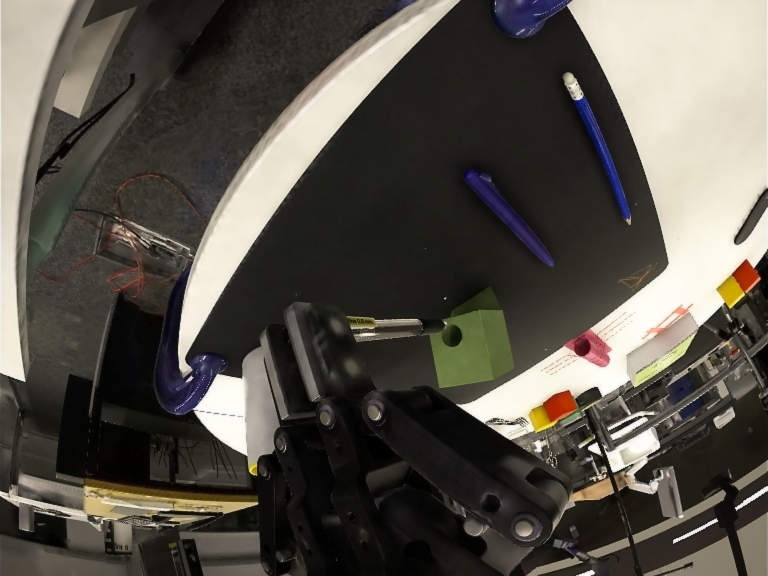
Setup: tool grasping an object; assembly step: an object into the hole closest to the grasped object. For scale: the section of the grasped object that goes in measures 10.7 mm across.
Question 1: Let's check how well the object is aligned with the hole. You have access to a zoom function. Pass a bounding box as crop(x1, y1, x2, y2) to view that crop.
crop(400, 270, 500, 370)
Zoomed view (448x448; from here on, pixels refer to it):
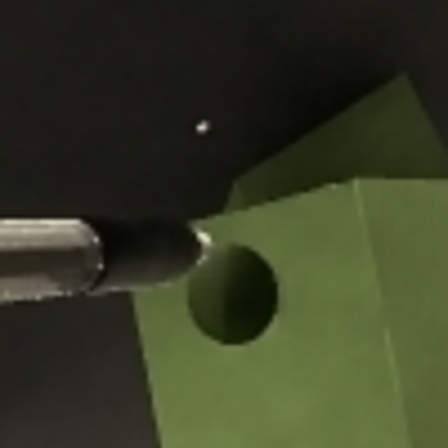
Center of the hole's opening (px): (231, 294)
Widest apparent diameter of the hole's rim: 101 px
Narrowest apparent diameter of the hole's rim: 91 px
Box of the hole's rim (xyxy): [186, 244, 278, 345]
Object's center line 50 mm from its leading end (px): (30, 258)
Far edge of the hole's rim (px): (186, 298)
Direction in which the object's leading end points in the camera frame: [0.58, 0.06, 0.82]
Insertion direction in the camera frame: [0.59, 0.06, 0.81]
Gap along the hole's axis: 5.2 mm
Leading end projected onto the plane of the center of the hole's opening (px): (217, 245)
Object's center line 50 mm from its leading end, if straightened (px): (26, 256)
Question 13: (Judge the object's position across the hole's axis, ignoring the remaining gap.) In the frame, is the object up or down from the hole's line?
It's up from the line in the frame.
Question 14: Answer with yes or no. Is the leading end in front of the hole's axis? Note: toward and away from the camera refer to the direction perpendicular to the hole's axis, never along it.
No
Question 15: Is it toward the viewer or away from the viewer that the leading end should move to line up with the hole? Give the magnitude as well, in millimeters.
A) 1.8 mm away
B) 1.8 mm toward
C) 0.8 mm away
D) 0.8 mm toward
B
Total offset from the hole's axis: 8.0 mm
